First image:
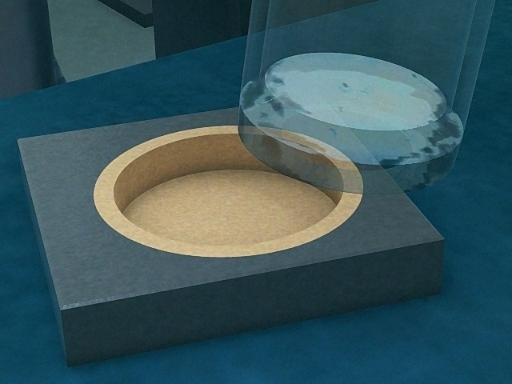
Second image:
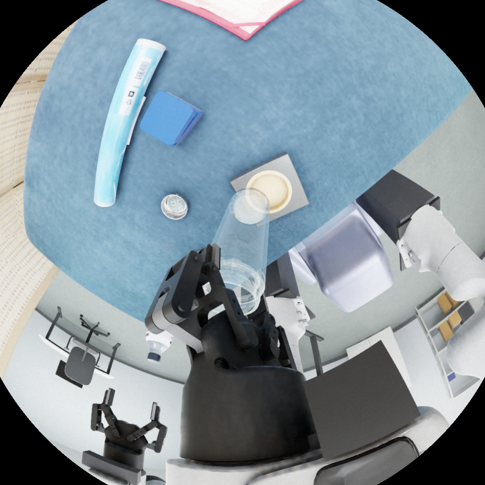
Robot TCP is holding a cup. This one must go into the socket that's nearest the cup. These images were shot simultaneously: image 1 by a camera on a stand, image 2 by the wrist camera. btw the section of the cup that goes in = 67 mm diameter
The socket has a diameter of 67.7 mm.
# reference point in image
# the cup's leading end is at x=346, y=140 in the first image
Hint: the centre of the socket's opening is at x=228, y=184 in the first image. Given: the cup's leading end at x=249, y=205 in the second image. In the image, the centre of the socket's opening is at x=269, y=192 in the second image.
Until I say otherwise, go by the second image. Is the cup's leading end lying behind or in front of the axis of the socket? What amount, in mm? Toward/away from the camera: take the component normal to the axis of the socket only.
14 mm behind
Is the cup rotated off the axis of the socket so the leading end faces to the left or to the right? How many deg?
8 degrees right
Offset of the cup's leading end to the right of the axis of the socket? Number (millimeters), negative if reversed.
-35
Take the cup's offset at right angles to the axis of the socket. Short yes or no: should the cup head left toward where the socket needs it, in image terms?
No
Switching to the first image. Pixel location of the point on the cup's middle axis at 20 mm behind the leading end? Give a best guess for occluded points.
x=356, y=80
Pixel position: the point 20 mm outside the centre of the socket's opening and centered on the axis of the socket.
x=226, y=123
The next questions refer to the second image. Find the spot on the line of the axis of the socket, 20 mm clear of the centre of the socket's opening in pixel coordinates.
x=270, y=197
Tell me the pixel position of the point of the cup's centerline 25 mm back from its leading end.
x=248, y=212
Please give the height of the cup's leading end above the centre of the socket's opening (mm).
7
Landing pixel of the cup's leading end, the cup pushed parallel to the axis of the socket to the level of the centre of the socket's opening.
x=249, y=203
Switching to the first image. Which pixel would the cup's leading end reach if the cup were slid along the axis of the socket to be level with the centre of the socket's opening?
x=345, y=161
